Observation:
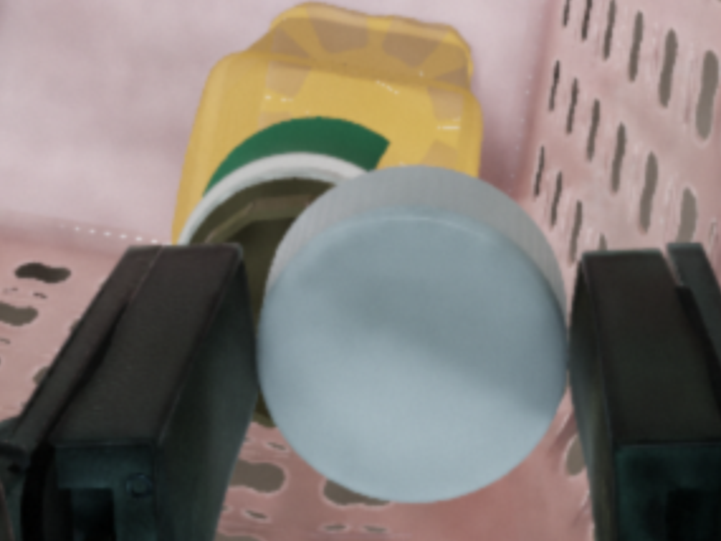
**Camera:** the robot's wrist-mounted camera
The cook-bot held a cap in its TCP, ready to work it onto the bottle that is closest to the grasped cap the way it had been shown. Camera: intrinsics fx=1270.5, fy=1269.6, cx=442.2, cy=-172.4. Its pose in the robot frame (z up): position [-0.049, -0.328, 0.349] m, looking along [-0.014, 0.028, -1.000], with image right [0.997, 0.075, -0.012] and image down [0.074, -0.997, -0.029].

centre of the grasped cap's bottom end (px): [415, 308]
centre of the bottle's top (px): [287, 317]
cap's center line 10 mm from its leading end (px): [412, 348]
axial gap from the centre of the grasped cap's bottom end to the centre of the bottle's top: 26.6 mm
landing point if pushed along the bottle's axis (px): [421, 246]
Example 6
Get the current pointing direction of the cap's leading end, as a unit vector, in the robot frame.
[-0.01, 0.15, -0.99]
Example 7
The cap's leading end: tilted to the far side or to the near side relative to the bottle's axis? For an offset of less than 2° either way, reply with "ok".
near side
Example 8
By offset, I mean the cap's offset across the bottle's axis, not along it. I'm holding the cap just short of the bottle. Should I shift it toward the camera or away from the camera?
I should shift it away from the camera.
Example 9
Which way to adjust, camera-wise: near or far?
Far.
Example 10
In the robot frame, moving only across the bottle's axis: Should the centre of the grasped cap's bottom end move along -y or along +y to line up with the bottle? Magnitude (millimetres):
12.1 mm -y
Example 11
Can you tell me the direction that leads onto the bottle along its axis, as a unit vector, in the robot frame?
[0.00, 0.00, -1.00]
